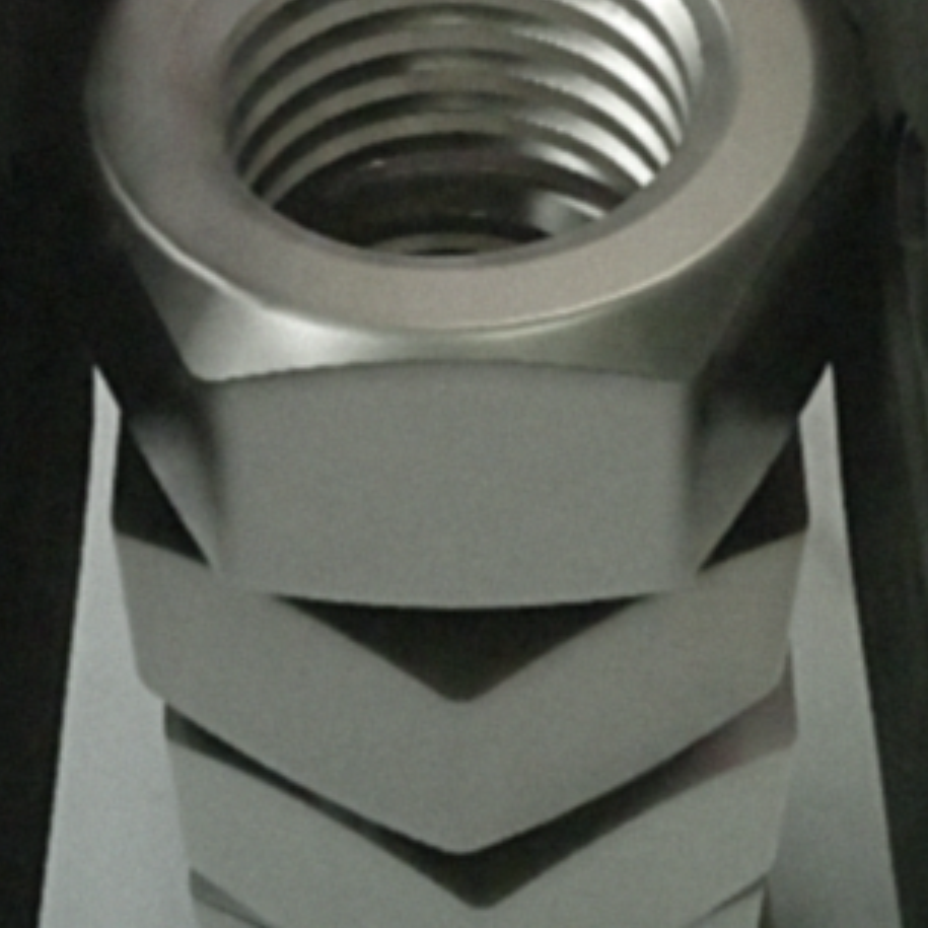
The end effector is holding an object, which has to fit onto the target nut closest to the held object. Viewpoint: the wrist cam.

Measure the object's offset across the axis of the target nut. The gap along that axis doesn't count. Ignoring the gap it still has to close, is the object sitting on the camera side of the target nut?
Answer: Yes
